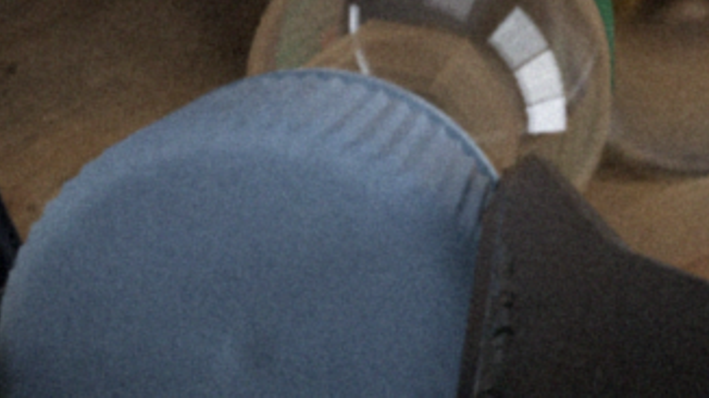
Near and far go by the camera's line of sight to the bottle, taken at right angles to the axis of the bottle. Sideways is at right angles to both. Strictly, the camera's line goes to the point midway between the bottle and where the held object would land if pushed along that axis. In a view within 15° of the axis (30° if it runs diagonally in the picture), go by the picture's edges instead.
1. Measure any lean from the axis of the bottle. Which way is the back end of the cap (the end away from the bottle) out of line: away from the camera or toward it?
Toward it
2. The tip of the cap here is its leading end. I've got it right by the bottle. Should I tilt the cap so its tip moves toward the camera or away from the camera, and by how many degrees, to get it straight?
Tip toward the camera, 6°
